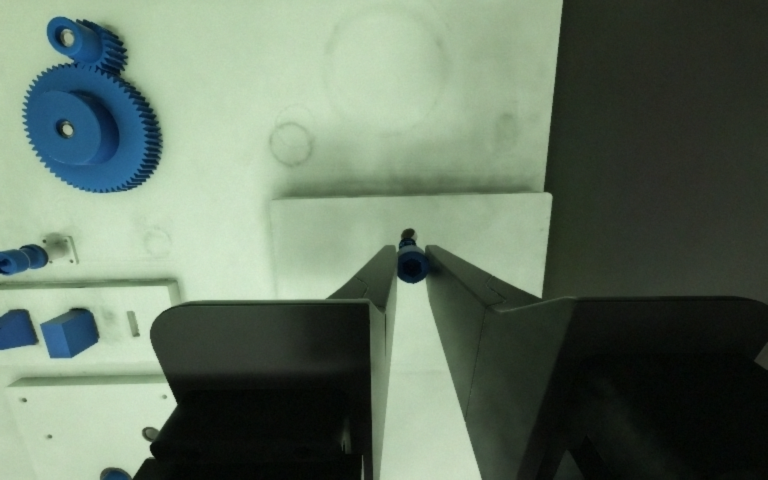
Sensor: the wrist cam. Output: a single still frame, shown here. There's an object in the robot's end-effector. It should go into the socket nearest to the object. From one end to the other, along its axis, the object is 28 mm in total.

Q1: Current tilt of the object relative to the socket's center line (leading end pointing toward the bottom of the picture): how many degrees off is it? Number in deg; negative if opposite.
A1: -2
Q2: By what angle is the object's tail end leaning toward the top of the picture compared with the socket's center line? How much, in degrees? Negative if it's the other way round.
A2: -2
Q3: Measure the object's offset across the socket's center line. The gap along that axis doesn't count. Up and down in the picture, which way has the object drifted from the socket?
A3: Up
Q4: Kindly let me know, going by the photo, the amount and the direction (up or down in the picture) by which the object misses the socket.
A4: Up, 2.1 mm
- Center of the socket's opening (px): (409, 236)
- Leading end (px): (407, 245)
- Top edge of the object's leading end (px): (407, 236)
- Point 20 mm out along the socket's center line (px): (412, 245)
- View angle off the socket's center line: 14°
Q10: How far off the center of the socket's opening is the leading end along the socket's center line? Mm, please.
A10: Unclear from nearly end-on: about 24 to 41 mm. A look from the side would help.
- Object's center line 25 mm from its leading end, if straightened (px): (413, 262)
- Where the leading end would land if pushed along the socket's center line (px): (403, 232)
